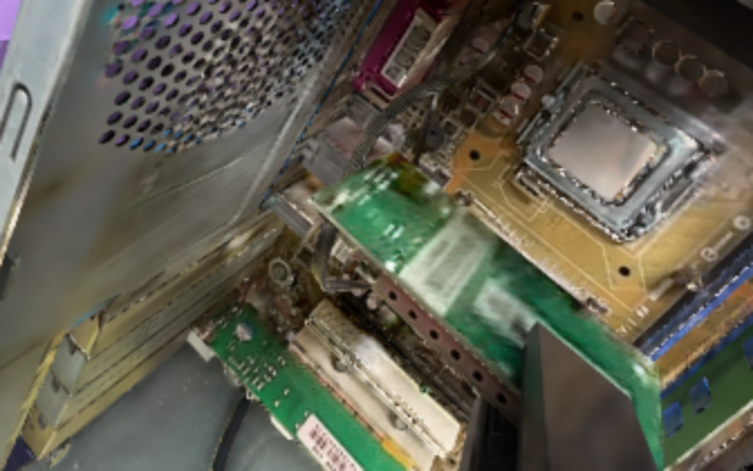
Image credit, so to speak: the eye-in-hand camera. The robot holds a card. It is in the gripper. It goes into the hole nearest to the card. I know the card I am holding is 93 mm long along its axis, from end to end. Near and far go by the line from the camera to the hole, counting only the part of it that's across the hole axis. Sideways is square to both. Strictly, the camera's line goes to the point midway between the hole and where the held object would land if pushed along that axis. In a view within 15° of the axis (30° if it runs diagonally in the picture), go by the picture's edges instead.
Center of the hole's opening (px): [204, 66]
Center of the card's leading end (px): [351, 180]
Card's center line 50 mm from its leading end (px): [492, 305]
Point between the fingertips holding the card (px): [549, 402]
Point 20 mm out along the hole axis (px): [246, 103]
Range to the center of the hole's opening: 17.3 cm
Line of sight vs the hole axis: 60°
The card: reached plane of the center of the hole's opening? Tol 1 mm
No
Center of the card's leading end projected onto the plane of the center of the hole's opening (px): [207, 58]
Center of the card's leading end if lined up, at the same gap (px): [346, 188]
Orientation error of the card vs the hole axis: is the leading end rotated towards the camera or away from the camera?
Away
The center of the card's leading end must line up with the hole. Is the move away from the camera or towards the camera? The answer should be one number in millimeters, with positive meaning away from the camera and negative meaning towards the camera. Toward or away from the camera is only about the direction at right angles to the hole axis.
1.8
